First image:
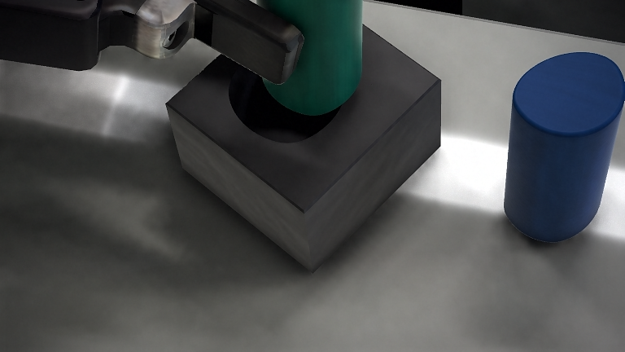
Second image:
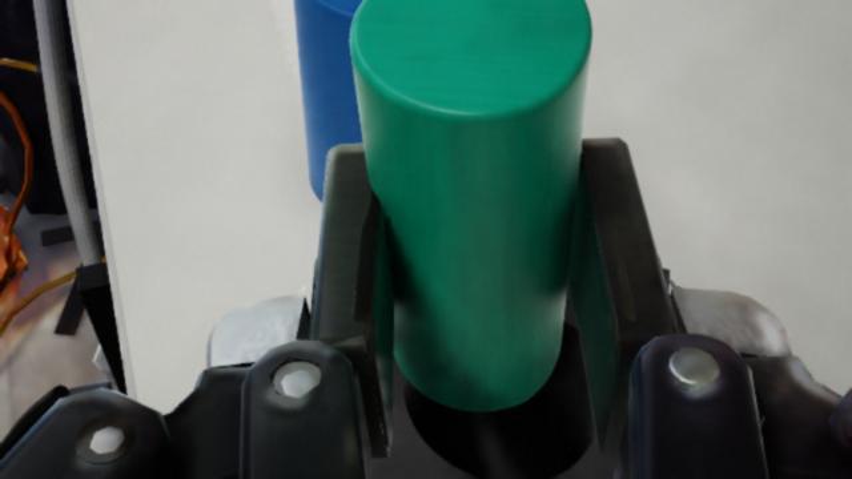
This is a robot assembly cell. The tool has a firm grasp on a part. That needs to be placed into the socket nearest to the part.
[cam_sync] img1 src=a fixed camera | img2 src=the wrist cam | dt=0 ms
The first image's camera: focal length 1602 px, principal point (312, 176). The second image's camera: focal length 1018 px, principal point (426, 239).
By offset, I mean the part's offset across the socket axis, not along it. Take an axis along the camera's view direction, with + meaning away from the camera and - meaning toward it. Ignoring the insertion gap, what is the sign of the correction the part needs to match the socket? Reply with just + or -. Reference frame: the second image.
-

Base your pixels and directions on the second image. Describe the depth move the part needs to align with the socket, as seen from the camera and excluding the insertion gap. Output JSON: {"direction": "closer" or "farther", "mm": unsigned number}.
{"direction": "closer", "mm": 5}

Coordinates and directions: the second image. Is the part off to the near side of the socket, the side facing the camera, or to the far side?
far

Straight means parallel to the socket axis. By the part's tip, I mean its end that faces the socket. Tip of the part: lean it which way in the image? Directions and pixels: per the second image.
Left

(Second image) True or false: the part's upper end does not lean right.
true

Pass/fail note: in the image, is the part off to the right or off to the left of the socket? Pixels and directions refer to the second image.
Off to the left

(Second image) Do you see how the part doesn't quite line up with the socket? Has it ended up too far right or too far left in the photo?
It's ended up too far left.

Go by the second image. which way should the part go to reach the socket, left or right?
right
